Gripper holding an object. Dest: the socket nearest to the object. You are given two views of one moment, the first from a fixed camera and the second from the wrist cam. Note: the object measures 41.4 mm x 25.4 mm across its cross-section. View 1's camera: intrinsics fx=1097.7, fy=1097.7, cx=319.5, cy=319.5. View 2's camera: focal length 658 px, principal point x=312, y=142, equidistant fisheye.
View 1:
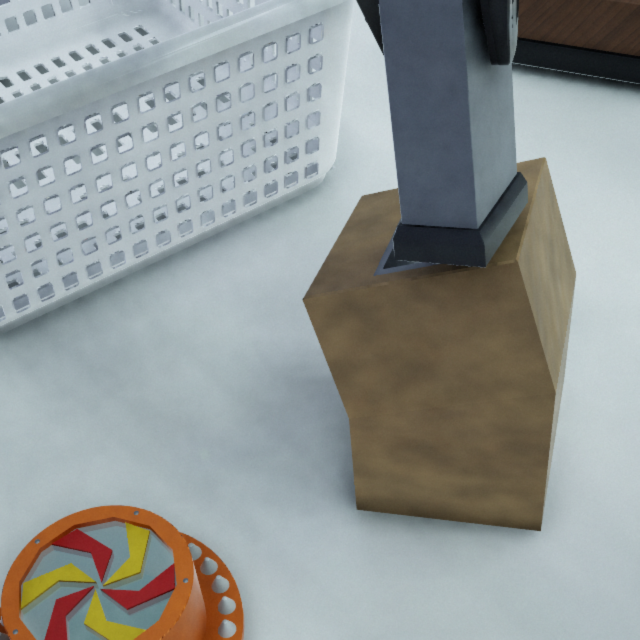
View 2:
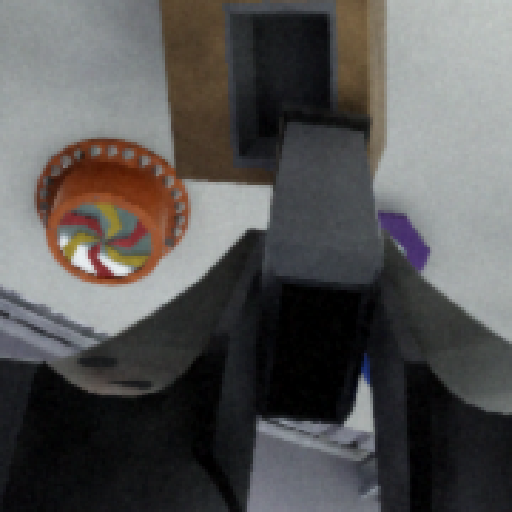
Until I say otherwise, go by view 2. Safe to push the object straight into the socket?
No. Swing the object's tail end 12 degrees left, pivoting on its leading end. Turn it 8 degrees counterclockwise, as seen from its tail end. Move the object 0.013 m left and 0.024 m up in the image. Then guide it straight in.
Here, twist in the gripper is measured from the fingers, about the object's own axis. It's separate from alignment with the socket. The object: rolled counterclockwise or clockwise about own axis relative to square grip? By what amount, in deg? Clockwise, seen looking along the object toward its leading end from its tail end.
clockwise, 7 degrees
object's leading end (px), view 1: x=463, y=230
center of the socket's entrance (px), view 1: x=445, y=224
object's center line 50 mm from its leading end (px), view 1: x=450, y=53
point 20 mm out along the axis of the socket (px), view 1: x=426, y=165
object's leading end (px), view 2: x=317, y=175
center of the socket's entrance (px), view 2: x=281, y=88
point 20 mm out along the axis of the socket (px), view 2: x=262, y=107
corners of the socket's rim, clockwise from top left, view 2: x=230, y=13, x=329, y=12, x=332, y=162, x=239, y=157
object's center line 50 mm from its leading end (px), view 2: x=314, y=255
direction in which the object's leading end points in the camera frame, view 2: [0.02, -0.32, 0.95]
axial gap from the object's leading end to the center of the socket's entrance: 0.008 m
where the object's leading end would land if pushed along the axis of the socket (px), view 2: x=323, y=166
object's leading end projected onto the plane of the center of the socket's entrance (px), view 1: x=471, y=255
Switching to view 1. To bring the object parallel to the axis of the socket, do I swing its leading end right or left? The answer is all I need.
right
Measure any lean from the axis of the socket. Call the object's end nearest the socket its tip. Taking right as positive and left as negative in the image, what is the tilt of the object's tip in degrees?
-11°
